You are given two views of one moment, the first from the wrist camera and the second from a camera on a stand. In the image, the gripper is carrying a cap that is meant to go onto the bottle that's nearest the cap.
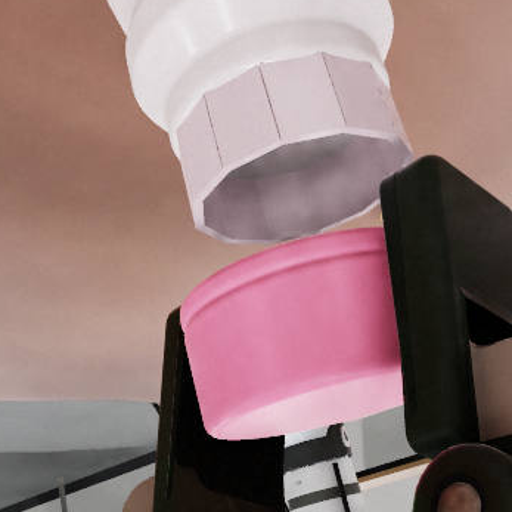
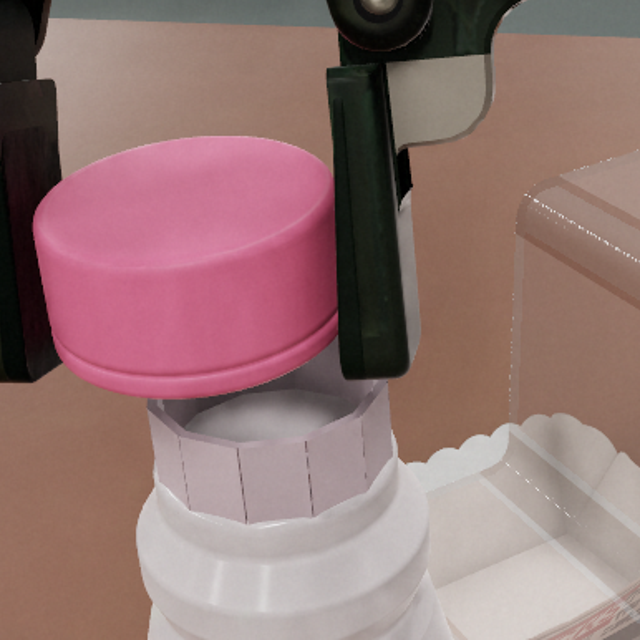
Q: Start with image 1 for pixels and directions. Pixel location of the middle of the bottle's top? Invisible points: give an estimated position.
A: (302, 193)
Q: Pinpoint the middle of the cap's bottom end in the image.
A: (306, 282)
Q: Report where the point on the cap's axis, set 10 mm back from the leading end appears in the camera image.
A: (323, 345)
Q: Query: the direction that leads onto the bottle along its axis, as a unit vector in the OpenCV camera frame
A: [-0.23, -0.89, 0.39]
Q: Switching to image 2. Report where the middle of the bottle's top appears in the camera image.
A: (266, 377)
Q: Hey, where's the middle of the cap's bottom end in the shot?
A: (203, 321)
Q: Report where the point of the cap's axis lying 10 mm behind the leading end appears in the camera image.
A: (192, 255)
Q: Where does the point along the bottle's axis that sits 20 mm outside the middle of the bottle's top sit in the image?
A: (251, 249)
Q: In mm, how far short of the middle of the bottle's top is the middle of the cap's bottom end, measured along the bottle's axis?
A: 11 mm
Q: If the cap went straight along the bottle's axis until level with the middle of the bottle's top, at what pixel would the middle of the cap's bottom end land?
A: (213, 392)
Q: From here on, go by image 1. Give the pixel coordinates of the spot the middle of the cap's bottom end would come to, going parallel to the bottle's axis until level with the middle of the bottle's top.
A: (287, 217)
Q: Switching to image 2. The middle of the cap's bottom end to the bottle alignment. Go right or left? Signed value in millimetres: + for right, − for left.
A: +8
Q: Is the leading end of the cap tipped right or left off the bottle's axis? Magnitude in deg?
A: 1° right
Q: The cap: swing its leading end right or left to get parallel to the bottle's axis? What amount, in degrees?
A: 1° left
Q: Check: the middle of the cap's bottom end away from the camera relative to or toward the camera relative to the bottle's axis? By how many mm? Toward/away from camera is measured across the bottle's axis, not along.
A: 2 mm toward
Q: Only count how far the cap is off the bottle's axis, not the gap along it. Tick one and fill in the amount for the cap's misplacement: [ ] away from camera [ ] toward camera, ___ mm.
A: Toward camera, 2 mm
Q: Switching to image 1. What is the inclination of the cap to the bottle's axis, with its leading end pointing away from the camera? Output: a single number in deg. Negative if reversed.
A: -1
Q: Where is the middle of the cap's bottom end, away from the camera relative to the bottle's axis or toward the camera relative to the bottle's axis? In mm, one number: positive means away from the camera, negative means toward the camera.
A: +7
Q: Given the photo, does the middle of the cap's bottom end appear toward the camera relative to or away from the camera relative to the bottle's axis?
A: away
